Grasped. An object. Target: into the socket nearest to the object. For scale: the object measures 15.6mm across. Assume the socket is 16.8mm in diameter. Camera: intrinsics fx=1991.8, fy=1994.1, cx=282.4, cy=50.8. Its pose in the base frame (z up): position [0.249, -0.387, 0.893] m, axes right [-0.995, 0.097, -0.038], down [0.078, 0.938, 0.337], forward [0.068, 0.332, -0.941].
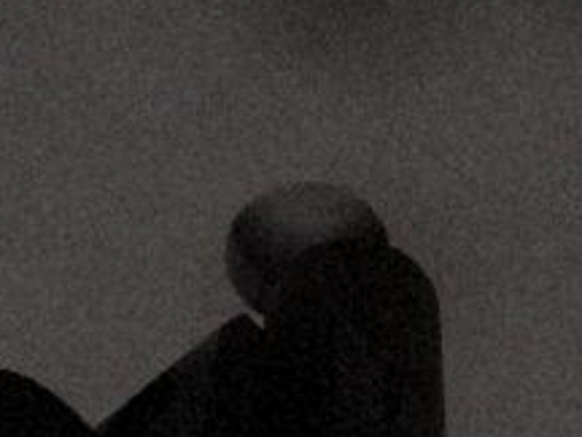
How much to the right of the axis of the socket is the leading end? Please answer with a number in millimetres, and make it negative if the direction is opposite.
4.5
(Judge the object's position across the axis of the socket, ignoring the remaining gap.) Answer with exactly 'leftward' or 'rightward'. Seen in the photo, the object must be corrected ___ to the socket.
leftward
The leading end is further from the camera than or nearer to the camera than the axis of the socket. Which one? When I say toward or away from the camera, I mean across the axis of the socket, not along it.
Nearer
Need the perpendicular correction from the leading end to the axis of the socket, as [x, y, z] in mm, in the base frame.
[5.3, 6.2, 0.0]
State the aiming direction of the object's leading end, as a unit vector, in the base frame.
[-0.02, -0.01, -1.00]
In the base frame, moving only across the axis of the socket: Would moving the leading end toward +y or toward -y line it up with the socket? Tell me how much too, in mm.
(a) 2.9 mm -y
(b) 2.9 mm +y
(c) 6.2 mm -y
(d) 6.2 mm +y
d
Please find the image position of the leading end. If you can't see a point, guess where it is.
[353, 314]
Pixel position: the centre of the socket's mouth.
[307, 256]
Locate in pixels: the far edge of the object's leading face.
[349, 390]
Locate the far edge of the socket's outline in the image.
[305, 329]
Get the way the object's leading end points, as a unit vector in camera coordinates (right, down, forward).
[0.05, -0.35, 0.93]
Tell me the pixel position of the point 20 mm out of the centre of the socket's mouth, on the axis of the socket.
[302, 349]
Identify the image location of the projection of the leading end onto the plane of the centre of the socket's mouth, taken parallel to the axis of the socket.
[354, 197]
